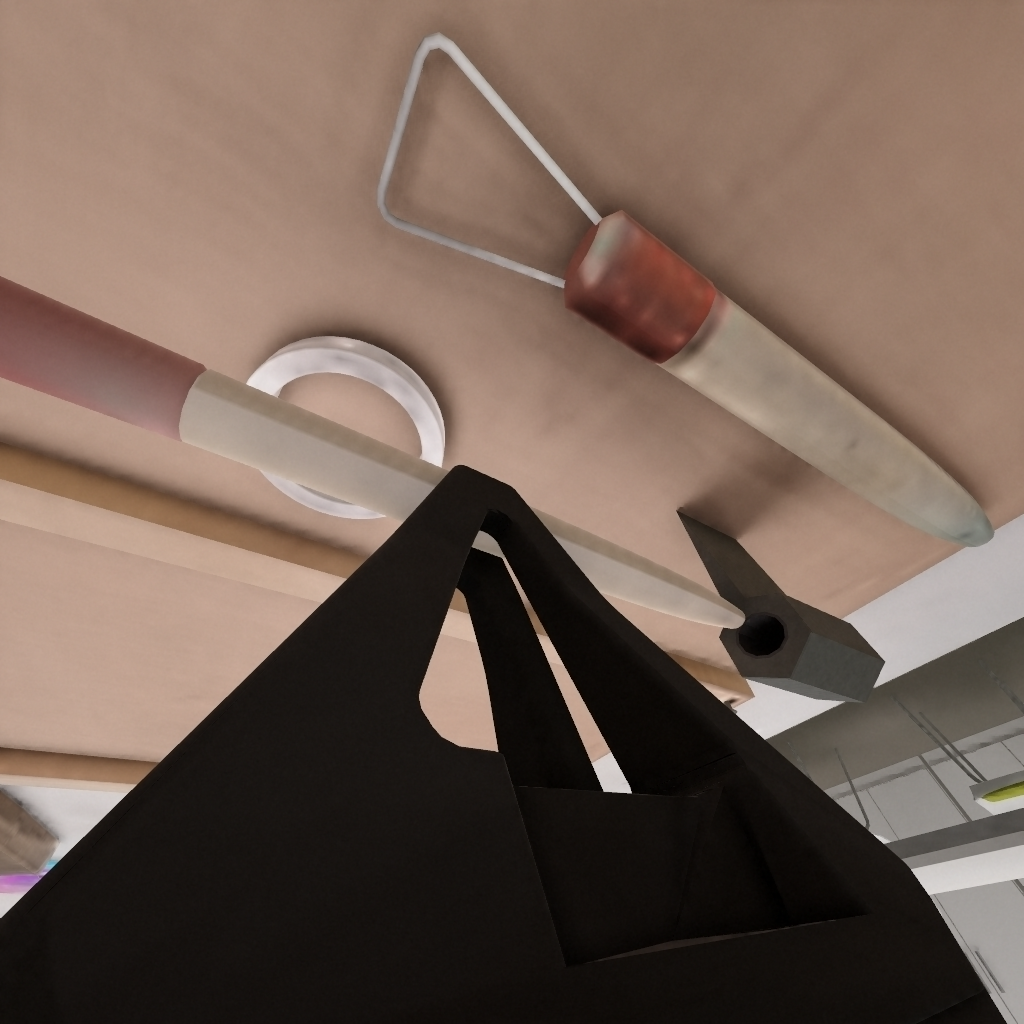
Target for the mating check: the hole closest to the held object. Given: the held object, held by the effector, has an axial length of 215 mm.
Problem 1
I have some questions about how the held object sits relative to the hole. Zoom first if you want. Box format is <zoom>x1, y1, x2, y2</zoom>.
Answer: <zoom>620, 520, 840, 740</zoom>
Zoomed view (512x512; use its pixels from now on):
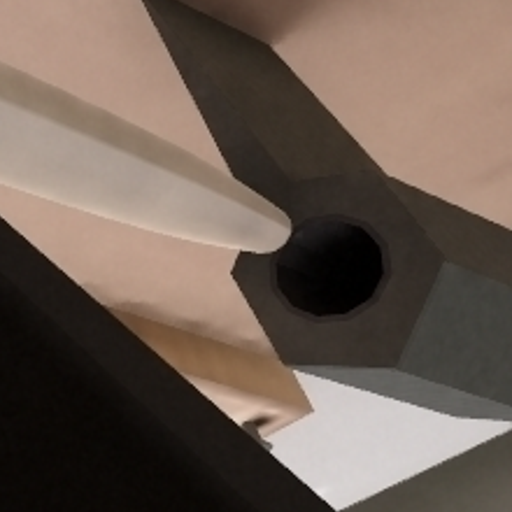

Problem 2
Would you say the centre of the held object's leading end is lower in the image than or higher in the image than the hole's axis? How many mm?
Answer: 1.8 mm higher

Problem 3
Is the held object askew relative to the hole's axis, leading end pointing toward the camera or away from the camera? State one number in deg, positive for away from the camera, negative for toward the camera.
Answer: 3

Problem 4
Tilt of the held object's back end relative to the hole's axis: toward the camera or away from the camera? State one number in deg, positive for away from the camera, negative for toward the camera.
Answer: -3

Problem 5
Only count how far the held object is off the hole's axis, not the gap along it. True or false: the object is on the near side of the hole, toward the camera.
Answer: False
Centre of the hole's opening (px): (326, 267)
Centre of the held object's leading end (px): (270, 232)
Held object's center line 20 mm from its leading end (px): (180, 196)
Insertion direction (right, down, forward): [0.86, 0.34, 0.38]
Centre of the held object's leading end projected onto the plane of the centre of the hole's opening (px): (284, 237)
